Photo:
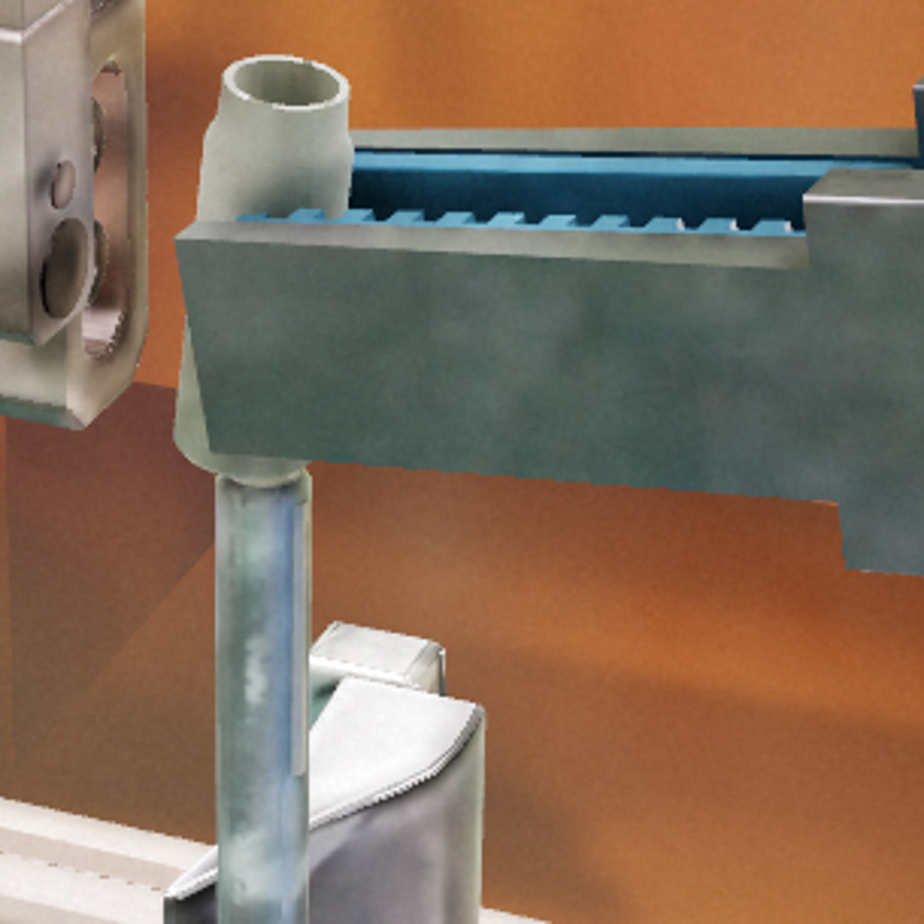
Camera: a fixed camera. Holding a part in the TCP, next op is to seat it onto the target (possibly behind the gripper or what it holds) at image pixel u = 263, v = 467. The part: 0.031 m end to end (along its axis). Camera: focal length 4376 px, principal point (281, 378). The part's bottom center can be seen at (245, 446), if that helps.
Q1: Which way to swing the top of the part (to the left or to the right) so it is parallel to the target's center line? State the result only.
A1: Left
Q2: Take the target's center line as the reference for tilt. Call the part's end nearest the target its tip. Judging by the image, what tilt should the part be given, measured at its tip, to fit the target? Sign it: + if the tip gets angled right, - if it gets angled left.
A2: 6°
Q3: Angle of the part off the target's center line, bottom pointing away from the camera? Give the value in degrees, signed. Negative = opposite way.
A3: 3
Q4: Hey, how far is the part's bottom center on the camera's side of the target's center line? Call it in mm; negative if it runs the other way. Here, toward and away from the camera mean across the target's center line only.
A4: 3
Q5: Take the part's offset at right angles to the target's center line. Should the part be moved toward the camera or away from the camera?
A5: away from the camera
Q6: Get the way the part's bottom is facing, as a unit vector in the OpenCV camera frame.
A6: [-0.10, 0.87, 0.48]
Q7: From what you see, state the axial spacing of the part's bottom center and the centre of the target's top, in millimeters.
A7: 3 mm
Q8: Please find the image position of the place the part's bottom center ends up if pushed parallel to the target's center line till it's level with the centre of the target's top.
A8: (245, 482)
